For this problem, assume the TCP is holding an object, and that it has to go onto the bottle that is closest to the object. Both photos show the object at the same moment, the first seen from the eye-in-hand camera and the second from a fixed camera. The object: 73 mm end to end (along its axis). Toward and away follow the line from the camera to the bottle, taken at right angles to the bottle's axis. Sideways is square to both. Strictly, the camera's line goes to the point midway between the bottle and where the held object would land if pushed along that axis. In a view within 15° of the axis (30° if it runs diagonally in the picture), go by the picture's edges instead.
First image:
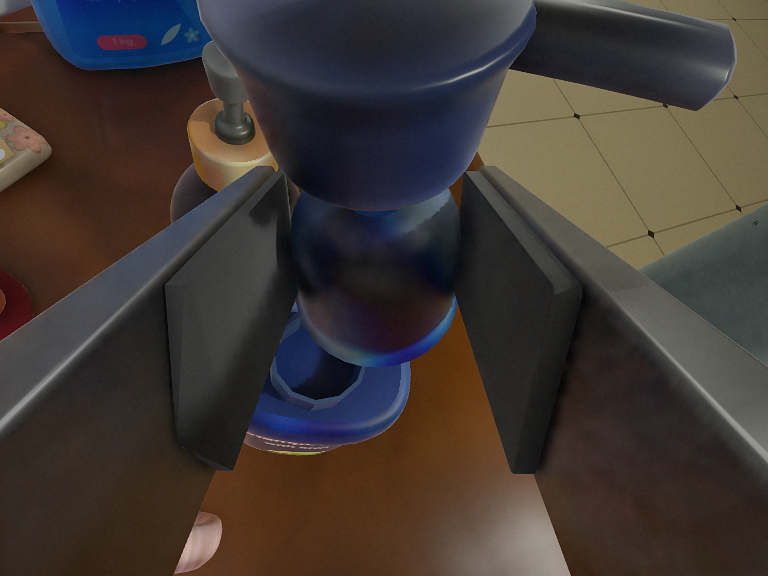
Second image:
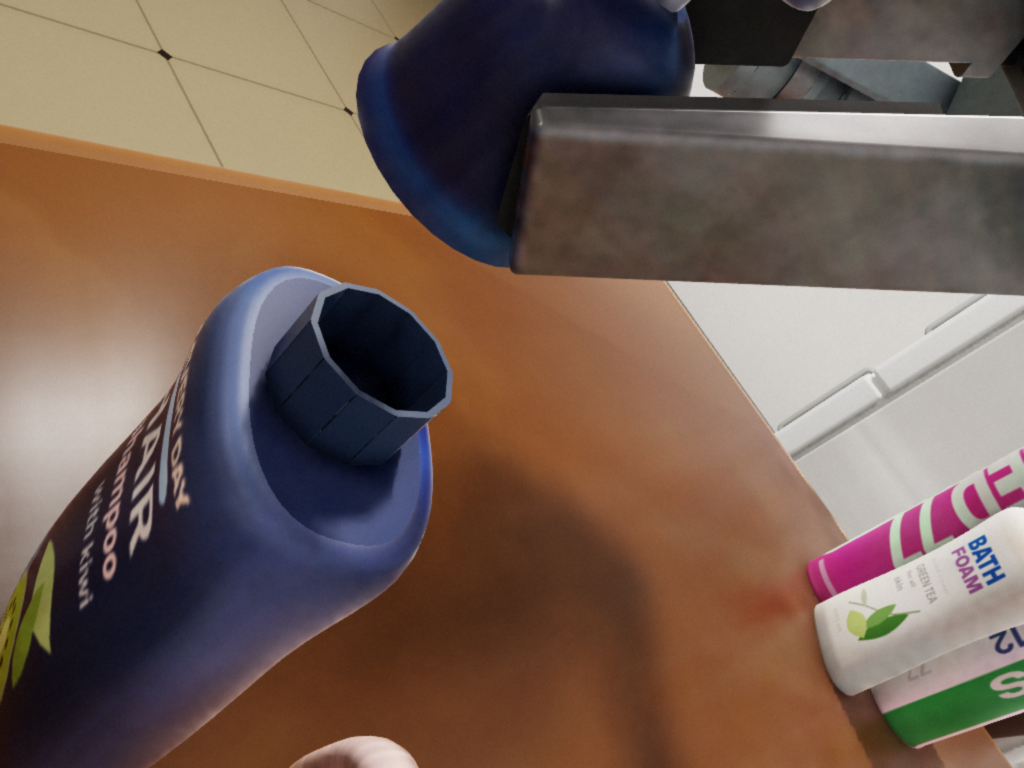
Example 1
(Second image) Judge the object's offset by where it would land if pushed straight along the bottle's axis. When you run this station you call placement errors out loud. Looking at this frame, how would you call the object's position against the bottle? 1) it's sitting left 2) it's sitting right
1
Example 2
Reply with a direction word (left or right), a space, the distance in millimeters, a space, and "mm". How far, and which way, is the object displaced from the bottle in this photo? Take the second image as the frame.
left 12 mm
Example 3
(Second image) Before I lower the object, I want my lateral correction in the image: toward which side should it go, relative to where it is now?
The right.
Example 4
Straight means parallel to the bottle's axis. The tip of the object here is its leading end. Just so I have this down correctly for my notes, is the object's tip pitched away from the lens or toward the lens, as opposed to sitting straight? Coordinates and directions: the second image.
Away
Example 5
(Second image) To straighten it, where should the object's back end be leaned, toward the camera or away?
It should be leaned away from the camera.
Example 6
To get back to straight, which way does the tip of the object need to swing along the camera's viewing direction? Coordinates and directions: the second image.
Toward the camera
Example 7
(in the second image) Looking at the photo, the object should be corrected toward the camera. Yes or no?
Yes
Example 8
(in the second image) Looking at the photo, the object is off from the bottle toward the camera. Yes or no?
No
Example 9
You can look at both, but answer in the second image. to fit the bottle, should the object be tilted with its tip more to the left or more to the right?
right
